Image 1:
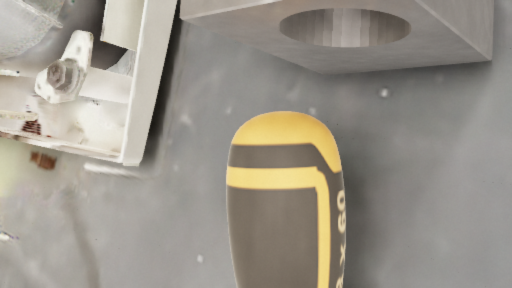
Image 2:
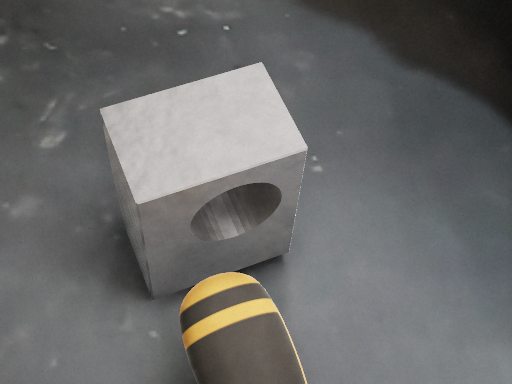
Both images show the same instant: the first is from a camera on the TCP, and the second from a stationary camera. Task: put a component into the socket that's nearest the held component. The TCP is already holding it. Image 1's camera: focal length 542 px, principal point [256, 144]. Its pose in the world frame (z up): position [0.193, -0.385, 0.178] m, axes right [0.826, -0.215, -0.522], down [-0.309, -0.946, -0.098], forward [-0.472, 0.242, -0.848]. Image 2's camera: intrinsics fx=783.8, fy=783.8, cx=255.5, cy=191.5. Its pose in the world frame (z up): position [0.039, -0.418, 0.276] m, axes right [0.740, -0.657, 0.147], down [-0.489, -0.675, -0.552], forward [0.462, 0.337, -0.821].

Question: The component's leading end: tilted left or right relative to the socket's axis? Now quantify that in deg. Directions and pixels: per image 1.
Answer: 4.8° left

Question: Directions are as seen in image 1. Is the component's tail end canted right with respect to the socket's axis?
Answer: yes

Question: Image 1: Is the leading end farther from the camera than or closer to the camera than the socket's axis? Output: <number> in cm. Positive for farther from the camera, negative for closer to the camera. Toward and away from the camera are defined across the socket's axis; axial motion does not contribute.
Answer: 0.77

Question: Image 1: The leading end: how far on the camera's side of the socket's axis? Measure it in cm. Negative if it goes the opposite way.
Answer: -0.77

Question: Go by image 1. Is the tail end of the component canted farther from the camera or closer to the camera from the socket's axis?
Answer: farther

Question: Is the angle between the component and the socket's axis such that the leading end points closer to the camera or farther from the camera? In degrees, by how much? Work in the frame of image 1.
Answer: 7.9° closer

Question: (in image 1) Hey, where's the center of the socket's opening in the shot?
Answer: [343, 29]

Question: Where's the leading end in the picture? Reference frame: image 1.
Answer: [281, 111]

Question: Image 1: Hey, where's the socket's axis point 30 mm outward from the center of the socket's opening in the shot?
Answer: [337, 145]

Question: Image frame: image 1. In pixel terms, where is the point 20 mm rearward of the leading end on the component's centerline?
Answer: [283, 184]

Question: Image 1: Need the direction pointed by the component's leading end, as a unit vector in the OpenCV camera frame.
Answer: [-0.03, -1.00, -0.05]

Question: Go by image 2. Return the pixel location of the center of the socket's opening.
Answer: [236, 212]

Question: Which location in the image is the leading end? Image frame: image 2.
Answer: [211, 278]

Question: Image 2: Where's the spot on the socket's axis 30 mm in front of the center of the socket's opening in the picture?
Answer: [270, 287]

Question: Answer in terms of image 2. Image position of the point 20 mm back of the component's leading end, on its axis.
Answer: [233, 336]

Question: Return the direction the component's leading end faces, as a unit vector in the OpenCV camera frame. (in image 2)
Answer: [-0.37, -0.87, 0.33]

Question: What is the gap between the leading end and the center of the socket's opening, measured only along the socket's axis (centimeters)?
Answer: 2.09

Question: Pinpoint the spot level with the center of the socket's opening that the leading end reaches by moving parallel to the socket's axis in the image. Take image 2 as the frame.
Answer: [189, 226]

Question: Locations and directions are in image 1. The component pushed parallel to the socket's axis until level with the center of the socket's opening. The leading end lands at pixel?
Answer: [285, 36]

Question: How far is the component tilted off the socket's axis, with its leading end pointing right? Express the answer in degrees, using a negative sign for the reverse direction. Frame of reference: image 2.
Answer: 2.0

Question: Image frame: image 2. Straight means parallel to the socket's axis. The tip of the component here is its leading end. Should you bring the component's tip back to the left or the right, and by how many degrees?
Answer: The left, 2.0°
